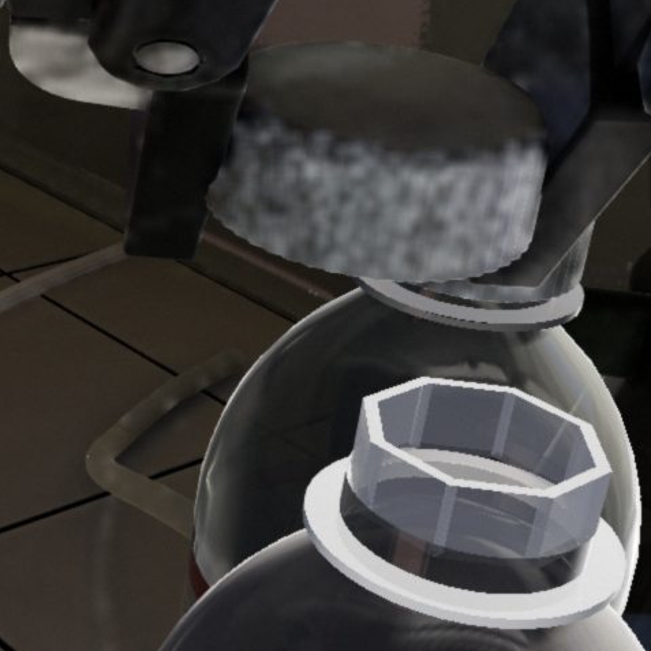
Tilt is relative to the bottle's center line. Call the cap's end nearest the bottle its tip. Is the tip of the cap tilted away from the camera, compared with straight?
Yes

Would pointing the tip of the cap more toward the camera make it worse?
No

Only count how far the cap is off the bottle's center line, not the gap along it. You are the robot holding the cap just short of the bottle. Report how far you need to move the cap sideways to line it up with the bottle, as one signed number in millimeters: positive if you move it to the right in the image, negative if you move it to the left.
+15.0 mm

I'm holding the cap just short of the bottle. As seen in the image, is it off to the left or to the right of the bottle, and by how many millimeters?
To the left, 15.0 mm

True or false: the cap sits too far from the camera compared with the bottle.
False

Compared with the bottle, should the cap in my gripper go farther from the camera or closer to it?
It should go farther from the camera.
